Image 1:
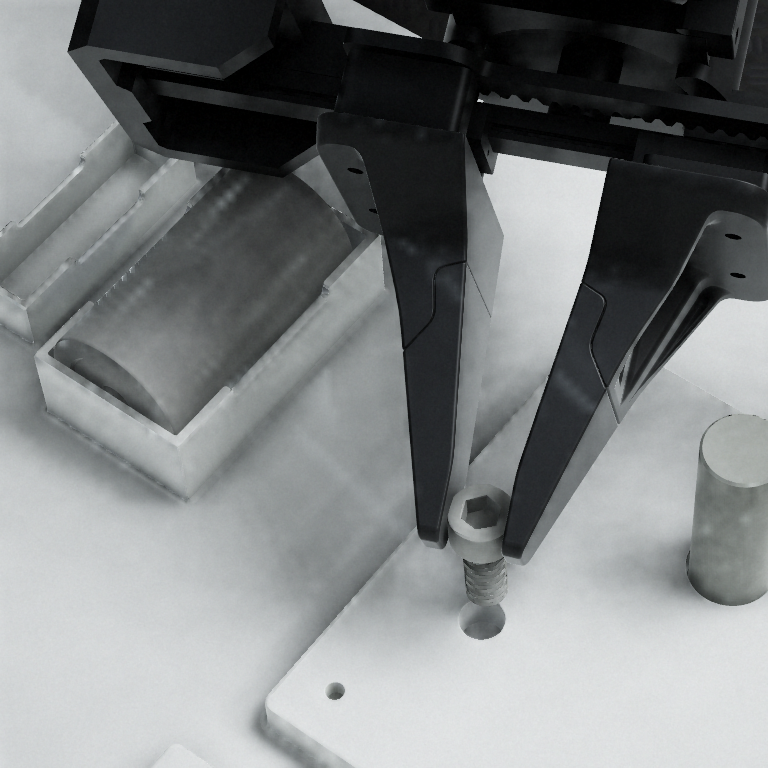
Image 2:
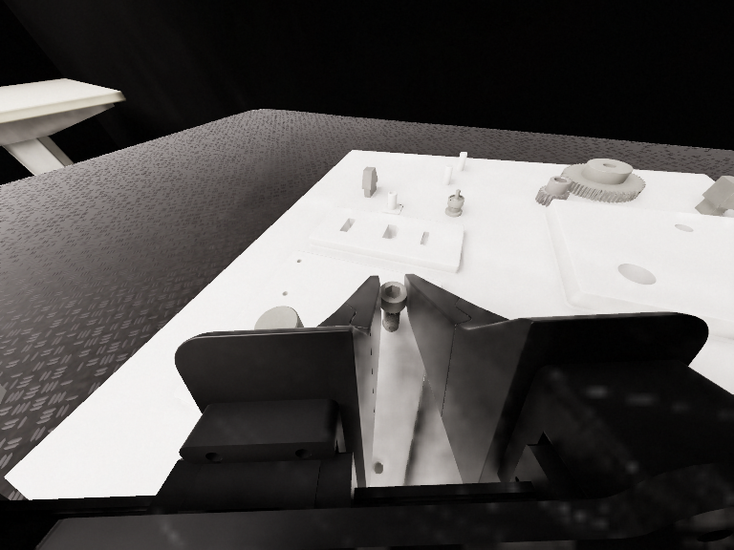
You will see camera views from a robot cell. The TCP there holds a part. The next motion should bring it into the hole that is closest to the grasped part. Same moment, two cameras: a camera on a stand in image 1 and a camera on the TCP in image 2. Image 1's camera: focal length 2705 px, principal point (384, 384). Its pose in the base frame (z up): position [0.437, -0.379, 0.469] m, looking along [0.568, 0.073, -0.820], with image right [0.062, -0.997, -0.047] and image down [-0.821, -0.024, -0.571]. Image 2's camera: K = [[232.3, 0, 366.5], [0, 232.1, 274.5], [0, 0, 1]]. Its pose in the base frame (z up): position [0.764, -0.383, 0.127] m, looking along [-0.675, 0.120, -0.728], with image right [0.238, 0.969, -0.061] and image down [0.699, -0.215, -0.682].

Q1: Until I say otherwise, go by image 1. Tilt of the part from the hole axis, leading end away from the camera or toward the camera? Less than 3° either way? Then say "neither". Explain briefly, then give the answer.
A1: Leading end at (487, 589)
20 mm back along its center line: (482, 535)
If it were straight, that would be at (485, 535)
The difference has a component of 0.2 px toward the camera
At about 4.57 px/mm, that's 0.2 / 4.57 = 0.0 mm
Its back end leans asin(0.0 / 20) = 0° that way
So: neither

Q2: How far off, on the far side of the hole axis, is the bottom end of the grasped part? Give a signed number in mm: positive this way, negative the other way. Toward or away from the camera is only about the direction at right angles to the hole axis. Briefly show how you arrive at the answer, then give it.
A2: Image 1: leading end at (487, 589), hole at (481, 618)
Image 2: leading end at (390, 325), hole at (390, 322)
Let g be the gap along the axis, d the offset away from image 1's camera, and s the offset to the right in image 1
s ≈ 1.2 mm
In image 1 it looks 5.5 mm out along the axis: 0.5 g + 0.87 d = 5.5
In image 2 it looks -1.4 mm out along the axis: 0.52 g - 0.79 d - 0.33 s = -1.4
Solving: g = 4.1 mm, d = 4.0 mm
So: 4.0

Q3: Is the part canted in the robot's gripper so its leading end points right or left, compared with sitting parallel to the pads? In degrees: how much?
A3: 0°
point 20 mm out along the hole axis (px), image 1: (480, 565)
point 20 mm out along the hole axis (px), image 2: (390, 300)
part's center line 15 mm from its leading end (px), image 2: (392, 308)
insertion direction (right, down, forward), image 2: [0.06, 0.68, 0.73]
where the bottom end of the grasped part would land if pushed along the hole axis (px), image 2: (390, 329)
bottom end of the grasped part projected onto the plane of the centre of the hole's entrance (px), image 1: (487, 600)
